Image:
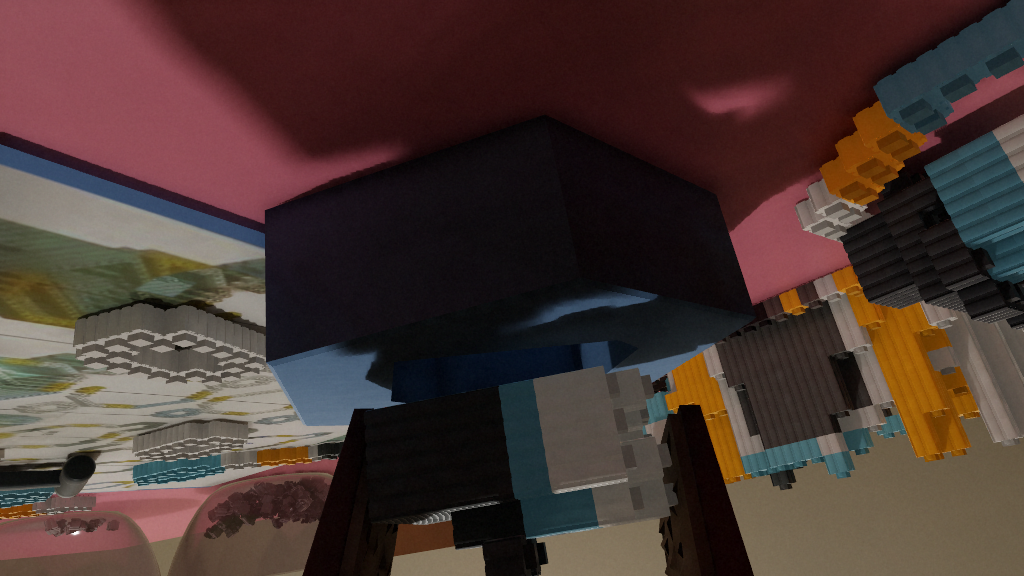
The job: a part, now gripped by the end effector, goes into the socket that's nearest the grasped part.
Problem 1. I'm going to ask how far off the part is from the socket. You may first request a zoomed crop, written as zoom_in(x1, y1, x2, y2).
zoom_in(350, 46, 880, 576)
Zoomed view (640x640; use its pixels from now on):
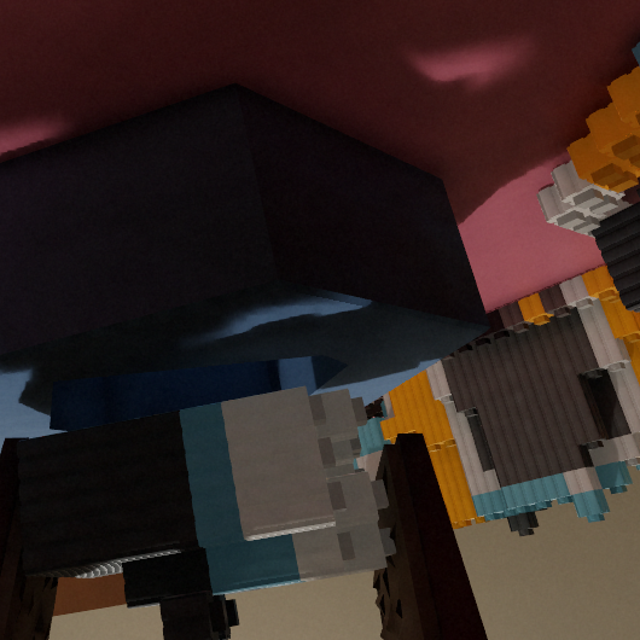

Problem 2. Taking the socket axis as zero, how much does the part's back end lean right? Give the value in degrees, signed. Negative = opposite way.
-1

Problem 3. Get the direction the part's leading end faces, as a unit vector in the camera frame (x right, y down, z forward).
[-0.15, -0.91, 0.39]

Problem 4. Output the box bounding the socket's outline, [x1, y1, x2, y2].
[49, 356, 343, 434]

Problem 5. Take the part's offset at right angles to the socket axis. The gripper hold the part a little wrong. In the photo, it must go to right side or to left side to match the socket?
Left side

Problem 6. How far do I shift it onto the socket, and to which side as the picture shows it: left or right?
2 mm to the left

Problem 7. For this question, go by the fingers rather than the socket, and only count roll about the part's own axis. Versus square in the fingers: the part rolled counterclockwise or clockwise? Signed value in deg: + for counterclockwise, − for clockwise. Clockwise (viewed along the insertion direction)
7

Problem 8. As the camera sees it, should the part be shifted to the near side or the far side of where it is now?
the far side

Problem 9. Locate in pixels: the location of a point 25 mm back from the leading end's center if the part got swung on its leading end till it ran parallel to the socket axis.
[236, 606]

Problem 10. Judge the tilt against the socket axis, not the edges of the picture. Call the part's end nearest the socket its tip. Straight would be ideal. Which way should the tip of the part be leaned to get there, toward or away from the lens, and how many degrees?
Toward the lens, 2°

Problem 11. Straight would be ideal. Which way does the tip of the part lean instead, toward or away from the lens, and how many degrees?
Away from the lens, 2°

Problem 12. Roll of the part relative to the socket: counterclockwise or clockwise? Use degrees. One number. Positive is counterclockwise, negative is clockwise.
21

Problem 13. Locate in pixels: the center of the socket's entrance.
[191, 401]

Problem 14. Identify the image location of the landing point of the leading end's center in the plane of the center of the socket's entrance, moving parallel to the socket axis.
[200, 387]

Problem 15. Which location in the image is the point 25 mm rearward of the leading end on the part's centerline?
[235, 606]

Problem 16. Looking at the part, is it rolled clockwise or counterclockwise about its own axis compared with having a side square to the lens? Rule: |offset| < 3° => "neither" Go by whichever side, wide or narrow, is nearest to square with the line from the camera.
counterclockwise

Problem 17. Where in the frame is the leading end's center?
[208, 435]

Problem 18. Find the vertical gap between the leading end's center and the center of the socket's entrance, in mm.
8 mm
